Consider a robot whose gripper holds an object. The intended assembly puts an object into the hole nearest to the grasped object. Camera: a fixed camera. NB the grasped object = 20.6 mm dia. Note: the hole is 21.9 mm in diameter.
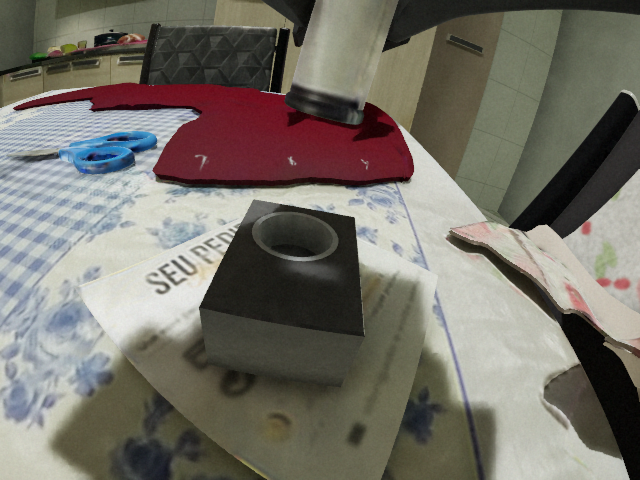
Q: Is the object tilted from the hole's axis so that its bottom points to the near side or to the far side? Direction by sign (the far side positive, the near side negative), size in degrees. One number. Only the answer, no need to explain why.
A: -3
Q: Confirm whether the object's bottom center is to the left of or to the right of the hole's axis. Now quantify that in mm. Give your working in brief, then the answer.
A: Bottom at x=322, y=112, hole at x=295, y=233
Gap along the axis ≈ 34.5 mm
Pushed straight in, it lands at x=302, y=225
Its miss has a component of 5.4 px right
Scale that way ≈ 3.37 px/mm
Offset = 5.4 / 3.37 = 1.6 mm
Final answer: Right, 1.6 mm
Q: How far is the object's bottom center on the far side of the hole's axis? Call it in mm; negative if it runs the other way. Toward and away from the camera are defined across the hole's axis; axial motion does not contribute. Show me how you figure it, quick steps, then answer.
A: Bottom at x=322, y=112, hole at x=295, y=233
Gap along the axis ≈ 34.5 mm
Pushed straight in, it lands at x=302, y=225
Its miss has a component of 9.3 px to the far side
Scale that way ≈ 1.79 px/mm
Offset = 9.3 / 1.79 = 5.2 mm
Final answer: 5.2
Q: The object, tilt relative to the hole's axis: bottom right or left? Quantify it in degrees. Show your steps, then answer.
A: Bottom at x=322, y=112
20 mm back along its center line: x=344, y=39
If it were straight, that would be at x=337, y=37
The difference has a component of 7.4 px right
At about 4.1 px/mm, that's 7.4 / 4.1 = 1.8 mm
Its tail end leans asin(1.8 / 20) = 5° that way, so its bottom points left
Final answer: Left, 5°
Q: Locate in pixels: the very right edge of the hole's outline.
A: x=332, y=239
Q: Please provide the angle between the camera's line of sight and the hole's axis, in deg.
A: 57°
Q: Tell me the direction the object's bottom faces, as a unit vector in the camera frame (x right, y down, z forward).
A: [-0.27, 0.82, 0.50]
